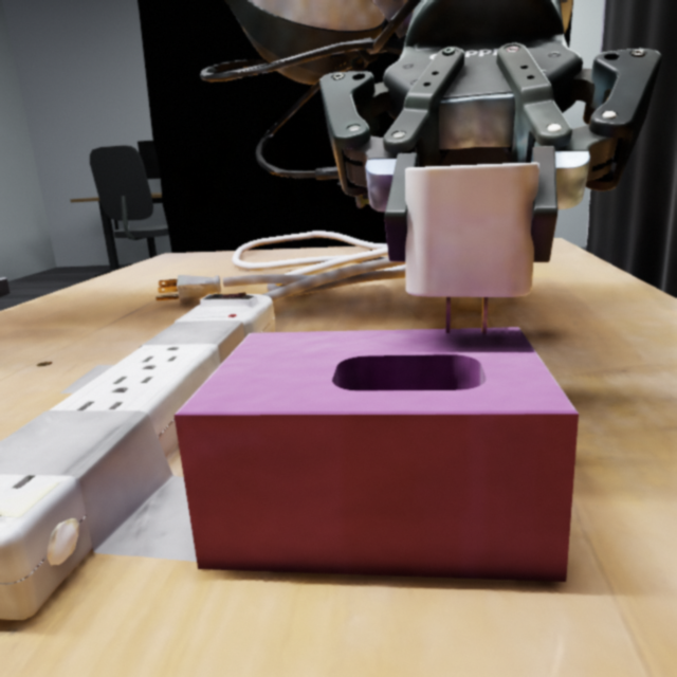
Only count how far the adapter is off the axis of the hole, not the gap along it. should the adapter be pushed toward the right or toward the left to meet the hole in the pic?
toward the left
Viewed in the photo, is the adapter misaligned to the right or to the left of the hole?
Right
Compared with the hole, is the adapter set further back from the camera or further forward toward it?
Further back
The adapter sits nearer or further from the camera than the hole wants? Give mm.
Further, 33.8 mm.
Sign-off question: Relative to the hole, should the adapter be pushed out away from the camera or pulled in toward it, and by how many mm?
In toward the camera, 33.8 mm
